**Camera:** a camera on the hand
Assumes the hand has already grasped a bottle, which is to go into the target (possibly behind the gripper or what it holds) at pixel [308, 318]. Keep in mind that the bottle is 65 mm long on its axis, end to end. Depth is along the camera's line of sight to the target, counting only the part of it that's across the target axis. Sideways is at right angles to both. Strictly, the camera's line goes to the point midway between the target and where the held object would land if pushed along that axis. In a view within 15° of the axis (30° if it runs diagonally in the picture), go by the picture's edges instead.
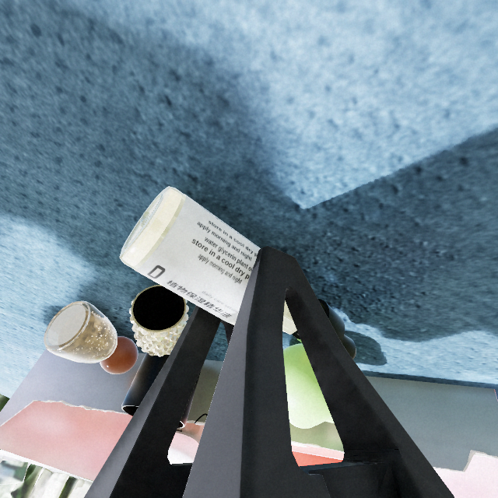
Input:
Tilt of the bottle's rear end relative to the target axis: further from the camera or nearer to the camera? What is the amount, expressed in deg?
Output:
further, 5°
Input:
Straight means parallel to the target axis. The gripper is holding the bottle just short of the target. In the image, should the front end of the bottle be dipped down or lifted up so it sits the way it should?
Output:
down
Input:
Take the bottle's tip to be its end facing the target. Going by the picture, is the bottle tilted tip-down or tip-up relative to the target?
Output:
tip-up
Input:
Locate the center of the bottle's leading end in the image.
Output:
[294, 317]
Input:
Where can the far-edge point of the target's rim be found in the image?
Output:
[298, 309]
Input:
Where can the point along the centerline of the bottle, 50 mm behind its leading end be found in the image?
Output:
[184, 246]
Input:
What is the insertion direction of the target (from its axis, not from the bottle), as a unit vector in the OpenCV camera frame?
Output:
[0.64, 0.61, 0.47]
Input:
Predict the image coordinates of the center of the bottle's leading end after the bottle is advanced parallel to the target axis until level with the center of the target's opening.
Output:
[303, 325]
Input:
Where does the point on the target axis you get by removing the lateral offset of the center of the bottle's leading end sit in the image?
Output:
[299, 309]
